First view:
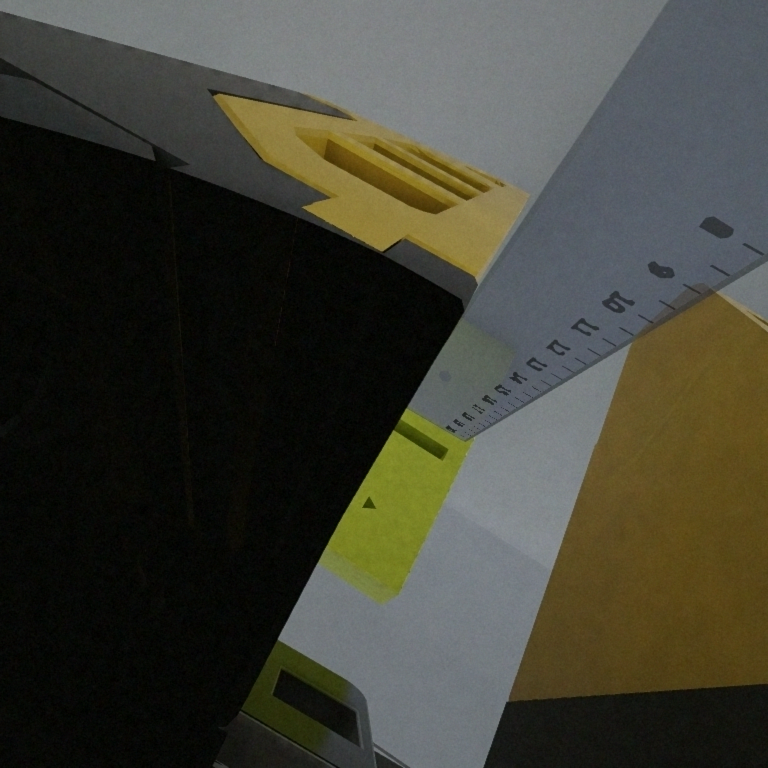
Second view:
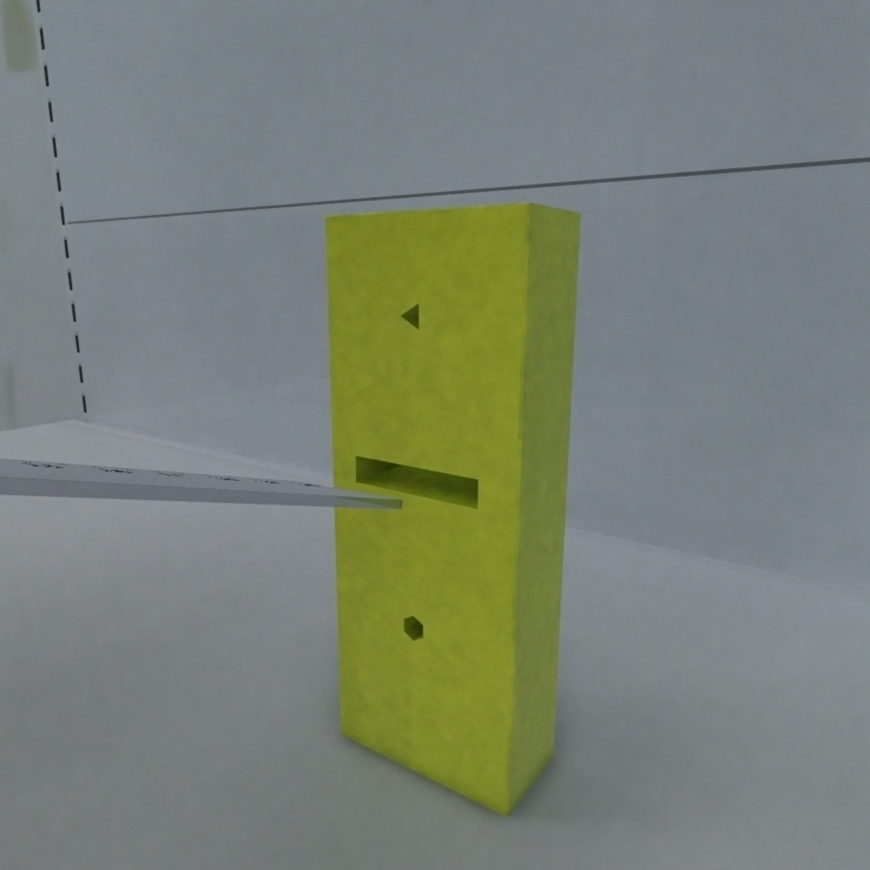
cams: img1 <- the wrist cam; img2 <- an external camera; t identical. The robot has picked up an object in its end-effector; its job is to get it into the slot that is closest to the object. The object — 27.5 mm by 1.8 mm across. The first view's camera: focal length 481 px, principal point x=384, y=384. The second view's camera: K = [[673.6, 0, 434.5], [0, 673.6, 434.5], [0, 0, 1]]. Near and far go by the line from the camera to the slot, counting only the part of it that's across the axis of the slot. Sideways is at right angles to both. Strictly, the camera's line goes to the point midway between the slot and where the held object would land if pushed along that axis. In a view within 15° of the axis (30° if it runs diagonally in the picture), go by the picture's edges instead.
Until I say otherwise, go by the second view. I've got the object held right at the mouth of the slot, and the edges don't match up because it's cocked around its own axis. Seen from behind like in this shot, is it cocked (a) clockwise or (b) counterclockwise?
b
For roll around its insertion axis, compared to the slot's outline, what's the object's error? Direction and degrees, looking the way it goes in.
Counterclockwise 3°
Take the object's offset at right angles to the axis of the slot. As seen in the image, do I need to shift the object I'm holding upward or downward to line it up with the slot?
downward
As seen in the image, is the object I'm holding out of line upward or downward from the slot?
upward
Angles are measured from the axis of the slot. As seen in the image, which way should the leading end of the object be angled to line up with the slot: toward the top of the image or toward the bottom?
top
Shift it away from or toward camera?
Toward
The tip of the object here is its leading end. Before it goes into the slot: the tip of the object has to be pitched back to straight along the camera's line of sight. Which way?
Toward the lens
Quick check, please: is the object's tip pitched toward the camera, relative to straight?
No
